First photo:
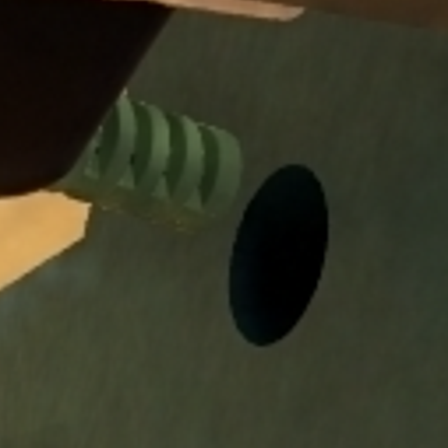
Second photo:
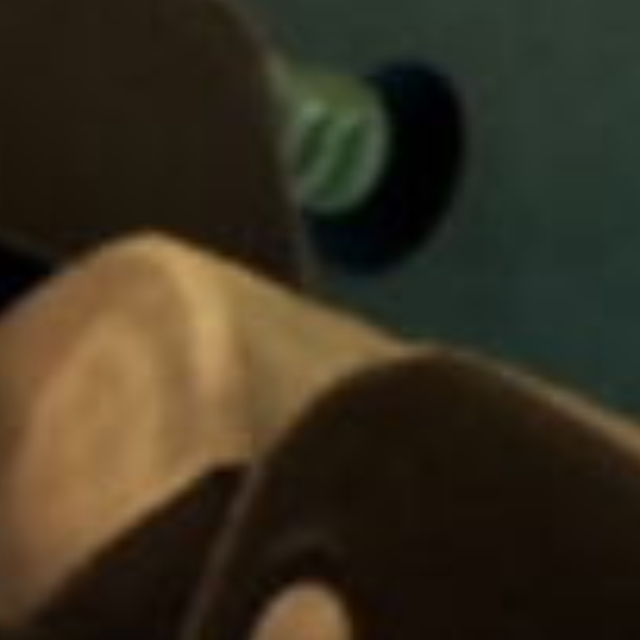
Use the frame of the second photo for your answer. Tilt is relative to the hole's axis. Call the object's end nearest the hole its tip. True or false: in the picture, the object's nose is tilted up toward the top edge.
True
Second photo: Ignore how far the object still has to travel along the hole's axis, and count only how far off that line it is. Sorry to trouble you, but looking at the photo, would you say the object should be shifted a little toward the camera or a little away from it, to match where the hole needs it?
away
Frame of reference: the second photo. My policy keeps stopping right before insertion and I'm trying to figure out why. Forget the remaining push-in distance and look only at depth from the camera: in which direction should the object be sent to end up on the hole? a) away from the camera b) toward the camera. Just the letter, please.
a
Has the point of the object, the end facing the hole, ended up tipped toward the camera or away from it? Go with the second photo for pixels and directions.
Away from it
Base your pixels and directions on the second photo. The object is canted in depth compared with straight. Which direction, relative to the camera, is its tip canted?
Away from the camera
